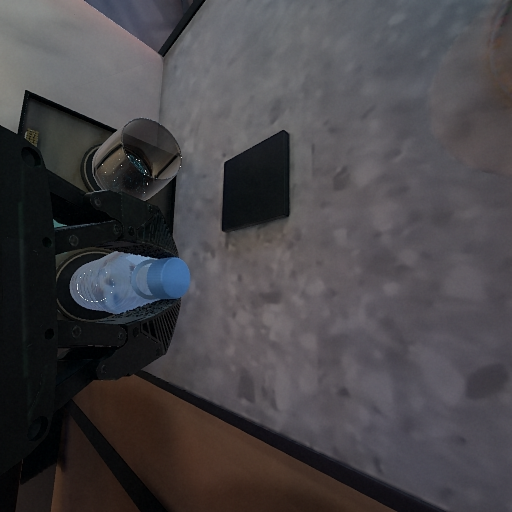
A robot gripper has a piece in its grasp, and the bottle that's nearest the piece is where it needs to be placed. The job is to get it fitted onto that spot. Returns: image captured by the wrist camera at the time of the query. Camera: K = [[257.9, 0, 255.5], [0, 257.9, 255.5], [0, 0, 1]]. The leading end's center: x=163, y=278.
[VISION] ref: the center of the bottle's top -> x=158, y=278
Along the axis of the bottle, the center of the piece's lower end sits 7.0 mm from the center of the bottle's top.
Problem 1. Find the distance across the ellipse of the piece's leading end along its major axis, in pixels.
41 px
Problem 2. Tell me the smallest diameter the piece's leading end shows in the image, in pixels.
31 px
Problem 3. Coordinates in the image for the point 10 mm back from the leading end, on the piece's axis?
x=173, y=277
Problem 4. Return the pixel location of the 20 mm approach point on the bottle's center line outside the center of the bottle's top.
x=171, y=277
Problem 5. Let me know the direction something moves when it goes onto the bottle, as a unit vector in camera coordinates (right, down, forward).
[-0.72, 0.11, 0.69]
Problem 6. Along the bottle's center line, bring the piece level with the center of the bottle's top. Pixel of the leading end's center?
x=158, y=279
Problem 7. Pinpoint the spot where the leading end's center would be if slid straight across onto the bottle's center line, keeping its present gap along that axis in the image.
x=162, y=278
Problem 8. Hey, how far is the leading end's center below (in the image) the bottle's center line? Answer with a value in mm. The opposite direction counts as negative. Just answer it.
0.5
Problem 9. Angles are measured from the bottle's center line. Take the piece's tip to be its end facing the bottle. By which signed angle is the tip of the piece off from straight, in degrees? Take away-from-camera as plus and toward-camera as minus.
-17°
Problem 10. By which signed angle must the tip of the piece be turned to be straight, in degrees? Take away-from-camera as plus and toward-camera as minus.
+17°
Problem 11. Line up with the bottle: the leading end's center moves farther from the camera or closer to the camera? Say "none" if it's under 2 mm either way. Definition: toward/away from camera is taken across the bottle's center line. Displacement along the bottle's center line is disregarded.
none
